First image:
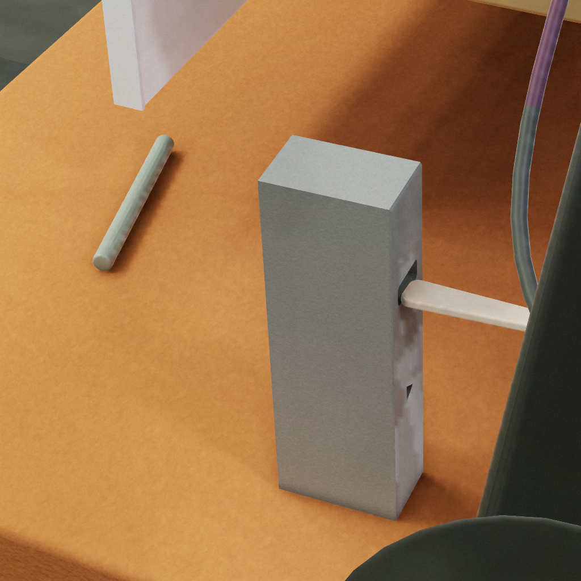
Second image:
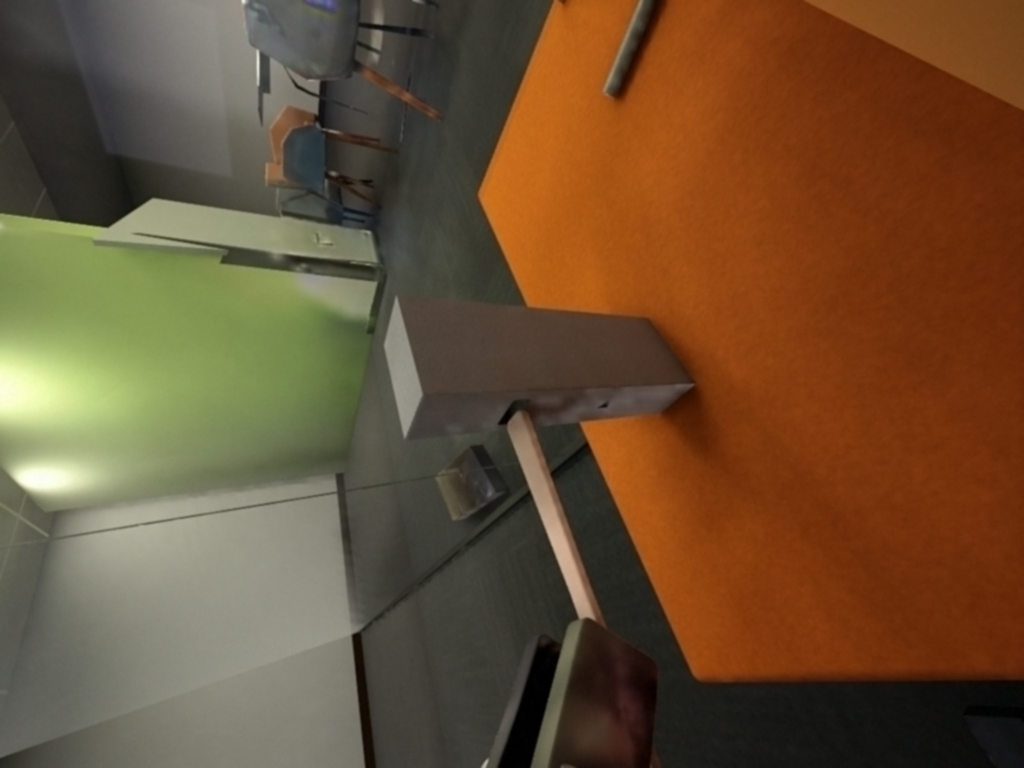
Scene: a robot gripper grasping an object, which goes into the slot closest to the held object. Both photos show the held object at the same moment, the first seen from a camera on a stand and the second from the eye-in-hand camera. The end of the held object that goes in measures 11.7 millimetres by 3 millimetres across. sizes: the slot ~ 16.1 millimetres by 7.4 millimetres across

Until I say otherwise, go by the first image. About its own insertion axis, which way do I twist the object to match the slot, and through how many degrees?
Counterclockwise, through 3 degrees.

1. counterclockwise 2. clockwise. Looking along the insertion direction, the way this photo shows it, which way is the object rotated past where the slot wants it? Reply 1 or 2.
2

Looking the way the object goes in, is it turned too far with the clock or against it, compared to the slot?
With it

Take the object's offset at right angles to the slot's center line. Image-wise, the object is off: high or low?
Low

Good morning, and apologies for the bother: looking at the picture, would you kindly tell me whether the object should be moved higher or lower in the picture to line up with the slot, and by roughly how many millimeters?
Higher, by 2.8 mm
